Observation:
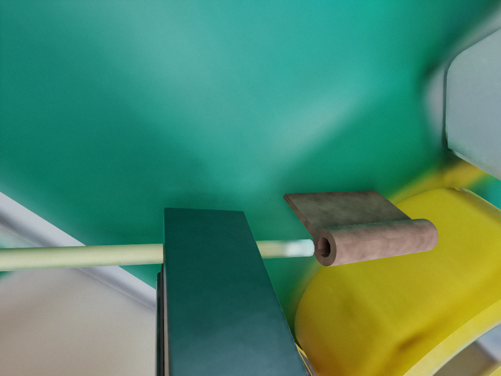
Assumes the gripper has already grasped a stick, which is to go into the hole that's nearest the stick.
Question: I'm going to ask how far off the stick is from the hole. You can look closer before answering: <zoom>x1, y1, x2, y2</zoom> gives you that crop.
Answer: <zoom>240, 200, 340, 300</zoom>
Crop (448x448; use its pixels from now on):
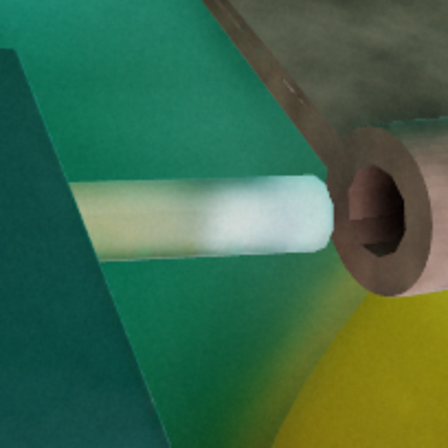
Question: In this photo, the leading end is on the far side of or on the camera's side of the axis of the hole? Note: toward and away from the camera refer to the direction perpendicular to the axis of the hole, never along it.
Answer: far side
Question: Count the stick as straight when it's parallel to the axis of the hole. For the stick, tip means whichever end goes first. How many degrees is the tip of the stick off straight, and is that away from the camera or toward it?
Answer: 5°, toward the camera
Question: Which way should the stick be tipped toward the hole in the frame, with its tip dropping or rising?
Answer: rising
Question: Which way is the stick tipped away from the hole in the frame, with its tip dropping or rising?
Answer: dropping
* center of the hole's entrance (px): [376, 210]
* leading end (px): [314, 213]
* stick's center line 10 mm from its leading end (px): [186, 218]
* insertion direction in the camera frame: [0.90, -0.03, 0.44]
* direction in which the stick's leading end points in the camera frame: [0.94, 0.03, 0.34]
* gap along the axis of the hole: 0.16 cm
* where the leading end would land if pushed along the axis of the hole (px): [332, 210]
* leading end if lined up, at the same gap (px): [357, 213]
